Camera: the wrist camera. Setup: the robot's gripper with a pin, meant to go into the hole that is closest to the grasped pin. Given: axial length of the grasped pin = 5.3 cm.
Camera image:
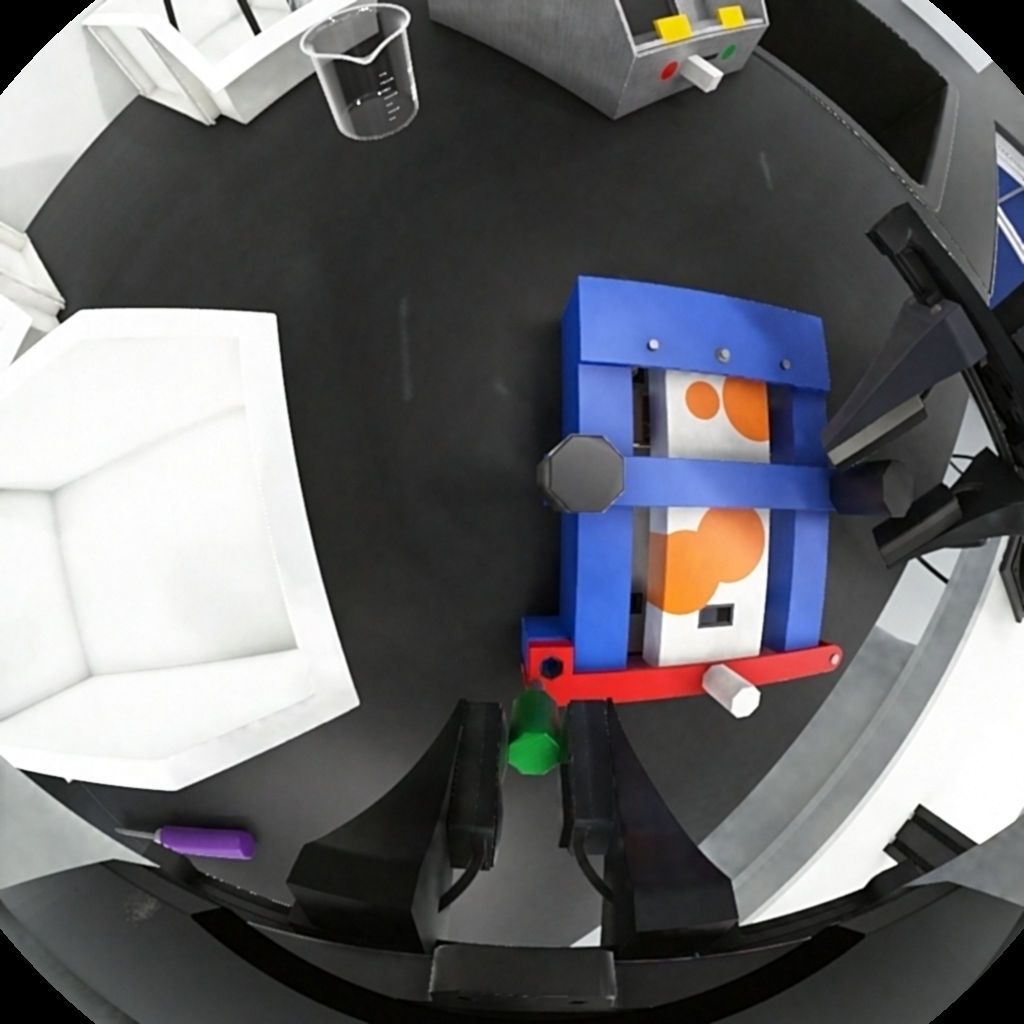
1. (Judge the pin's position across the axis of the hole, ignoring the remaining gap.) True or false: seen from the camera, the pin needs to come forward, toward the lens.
True
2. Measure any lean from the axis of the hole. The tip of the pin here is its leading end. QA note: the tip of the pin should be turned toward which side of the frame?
Left
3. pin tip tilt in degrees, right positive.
6
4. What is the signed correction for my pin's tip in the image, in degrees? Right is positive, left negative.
-6°
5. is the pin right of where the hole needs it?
no
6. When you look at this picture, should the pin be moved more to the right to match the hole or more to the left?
right
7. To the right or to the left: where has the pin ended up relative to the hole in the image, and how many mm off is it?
To the left, 6.9 mm
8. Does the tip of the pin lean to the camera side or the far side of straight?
It leans to the far side, by 2°.
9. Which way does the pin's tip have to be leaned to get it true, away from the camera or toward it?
Toward
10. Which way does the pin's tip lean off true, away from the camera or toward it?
Away
